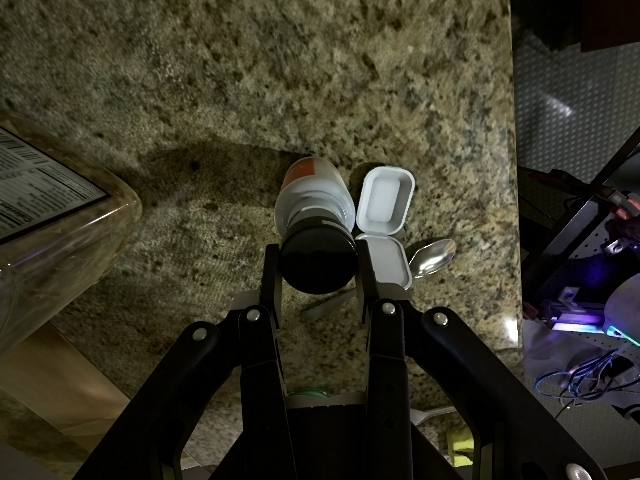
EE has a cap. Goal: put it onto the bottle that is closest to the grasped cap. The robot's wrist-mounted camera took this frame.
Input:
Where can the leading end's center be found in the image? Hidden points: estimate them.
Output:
(317, 249)
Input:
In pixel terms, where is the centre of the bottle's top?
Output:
(315, 233)
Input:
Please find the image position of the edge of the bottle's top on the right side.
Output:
(345, 231)
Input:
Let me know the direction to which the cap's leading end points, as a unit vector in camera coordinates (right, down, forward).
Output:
[-0.04, -0.46, 0.89]
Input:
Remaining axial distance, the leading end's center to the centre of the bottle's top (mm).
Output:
2.9 mm
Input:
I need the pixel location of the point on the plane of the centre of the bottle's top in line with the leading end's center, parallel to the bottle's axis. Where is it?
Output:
(317, 247)
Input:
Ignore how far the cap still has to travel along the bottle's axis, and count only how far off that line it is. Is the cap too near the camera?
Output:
No
